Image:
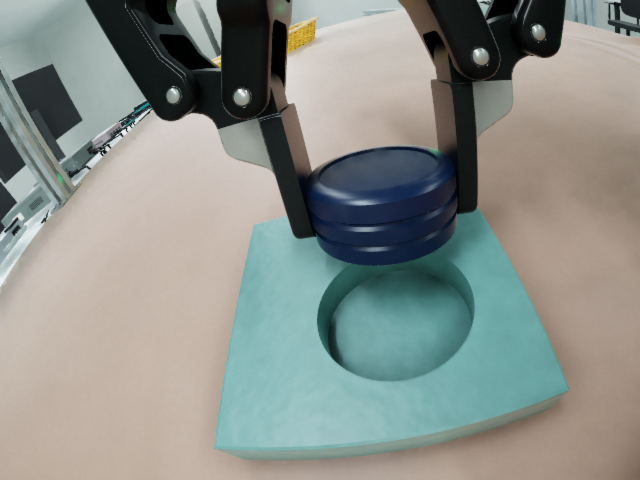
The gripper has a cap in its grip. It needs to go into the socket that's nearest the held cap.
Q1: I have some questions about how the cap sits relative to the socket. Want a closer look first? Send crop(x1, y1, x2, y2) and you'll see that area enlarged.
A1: crop(220, 90, 610, 480)
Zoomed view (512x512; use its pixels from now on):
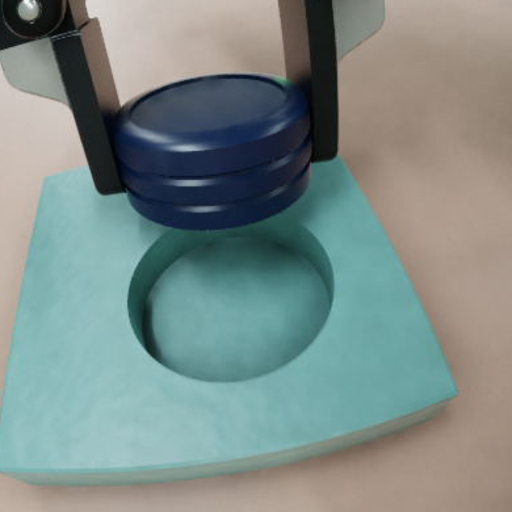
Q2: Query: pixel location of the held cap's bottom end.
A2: [218, 175]
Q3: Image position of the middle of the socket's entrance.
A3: [228, 283]
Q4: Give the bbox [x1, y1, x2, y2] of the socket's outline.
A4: [127, 207, 334, 382]
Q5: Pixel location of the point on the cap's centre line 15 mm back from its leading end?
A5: [209, 119]
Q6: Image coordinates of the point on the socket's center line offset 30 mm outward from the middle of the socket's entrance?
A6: [205, 182]
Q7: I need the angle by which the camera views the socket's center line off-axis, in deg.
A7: 35
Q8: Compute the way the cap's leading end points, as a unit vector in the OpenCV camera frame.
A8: [0.22, 0.84, 0.50]
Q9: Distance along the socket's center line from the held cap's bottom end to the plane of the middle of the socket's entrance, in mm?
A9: 10.4 mm
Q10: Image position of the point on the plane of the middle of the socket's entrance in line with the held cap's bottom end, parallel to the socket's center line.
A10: [224, 205]
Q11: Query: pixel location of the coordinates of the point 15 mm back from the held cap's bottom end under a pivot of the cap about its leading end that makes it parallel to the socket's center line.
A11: [206, 125]
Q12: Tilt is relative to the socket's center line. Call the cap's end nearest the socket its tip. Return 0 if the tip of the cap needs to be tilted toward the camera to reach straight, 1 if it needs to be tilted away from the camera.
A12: 1
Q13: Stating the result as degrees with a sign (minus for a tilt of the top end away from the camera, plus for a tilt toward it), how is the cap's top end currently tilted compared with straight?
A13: -11°
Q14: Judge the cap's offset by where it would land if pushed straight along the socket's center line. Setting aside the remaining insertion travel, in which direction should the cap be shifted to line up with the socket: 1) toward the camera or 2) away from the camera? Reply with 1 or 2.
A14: 1
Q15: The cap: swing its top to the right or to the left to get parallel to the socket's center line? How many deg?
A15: 4° left
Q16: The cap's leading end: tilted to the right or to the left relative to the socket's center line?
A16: Left
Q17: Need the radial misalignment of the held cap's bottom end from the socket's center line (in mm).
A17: 24.2
